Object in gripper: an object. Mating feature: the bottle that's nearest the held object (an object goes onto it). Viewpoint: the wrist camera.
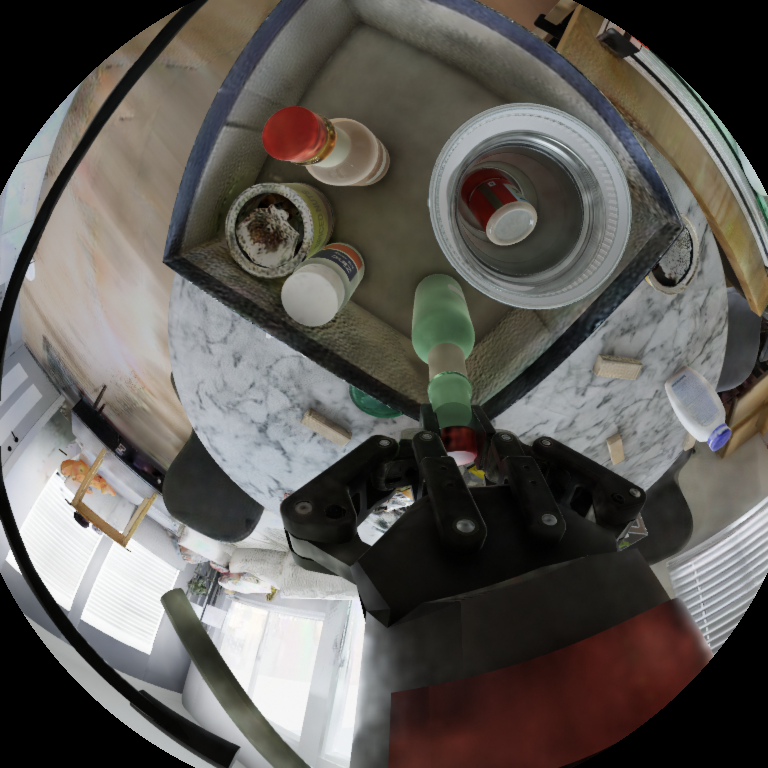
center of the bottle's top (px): (452, 417)
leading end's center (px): (453, 435)
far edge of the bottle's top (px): (453, 431)
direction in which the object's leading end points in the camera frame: [0.03, -0.80, 0.59]
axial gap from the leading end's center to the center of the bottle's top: 7 mm
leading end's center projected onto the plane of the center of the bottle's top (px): (452, 425)
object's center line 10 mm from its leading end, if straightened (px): (454, 450)
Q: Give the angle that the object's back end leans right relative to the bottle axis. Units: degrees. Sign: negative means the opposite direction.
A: 1.5
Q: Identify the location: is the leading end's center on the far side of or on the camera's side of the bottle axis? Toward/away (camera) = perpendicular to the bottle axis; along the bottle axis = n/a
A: far side
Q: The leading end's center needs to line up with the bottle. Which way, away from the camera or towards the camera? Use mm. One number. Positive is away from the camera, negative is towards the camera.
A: -6
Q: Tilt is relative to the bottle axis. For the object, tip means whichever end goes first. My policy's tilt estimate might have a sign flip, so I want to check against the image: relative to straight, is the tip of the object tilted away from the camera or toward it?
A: The tip is tilted toward the camera.
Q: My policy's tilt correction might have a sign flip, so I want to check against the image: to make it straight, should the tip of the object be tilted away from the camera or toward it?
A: The tip should be tilted away from the camera.
